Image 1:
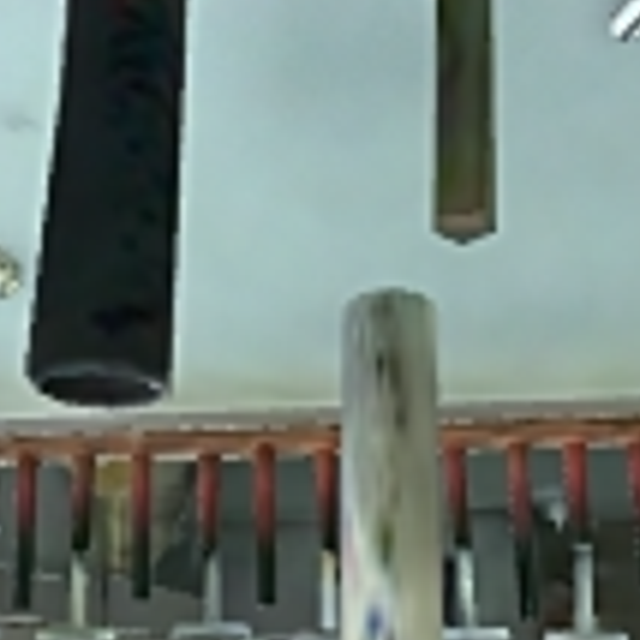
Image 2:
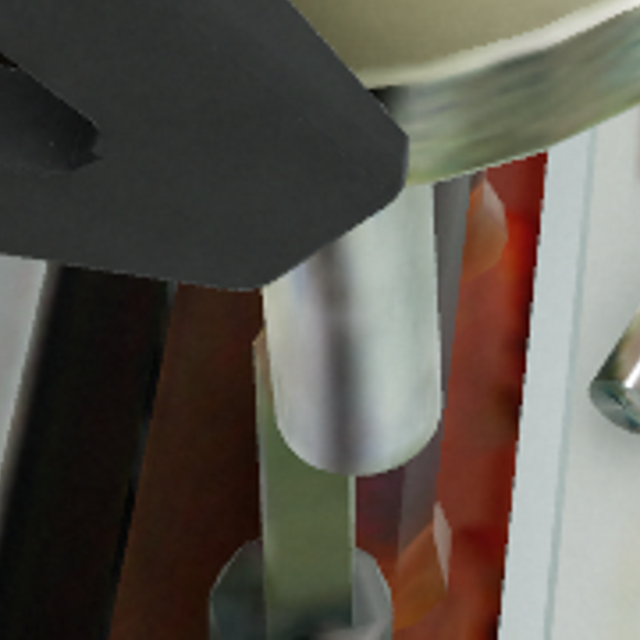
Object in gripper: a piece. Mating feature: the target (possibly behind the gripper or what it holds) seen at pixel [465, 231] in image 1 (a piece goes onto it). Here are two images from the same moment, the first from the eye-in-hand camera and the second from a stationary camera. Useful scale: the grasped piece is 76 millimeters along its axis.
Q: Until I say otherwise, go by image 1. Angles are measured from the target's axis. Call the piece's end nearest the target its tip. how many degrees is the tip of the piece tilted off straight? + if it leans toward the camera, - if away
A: -5.0°
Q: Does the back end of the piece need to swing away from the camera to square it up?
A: Yes
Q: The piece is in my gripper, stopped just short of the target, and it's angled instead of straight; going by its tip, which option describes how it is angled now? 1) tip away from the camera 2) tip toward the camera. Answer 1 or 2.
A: 1
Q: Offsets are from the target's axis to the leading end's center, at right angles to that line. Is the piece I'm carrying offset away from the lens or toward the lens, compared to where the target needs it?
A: It's offset away from the lens.
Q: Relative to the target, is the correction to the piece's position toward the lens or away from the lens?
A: Toward the lens
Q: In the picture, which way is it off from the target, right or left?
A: left
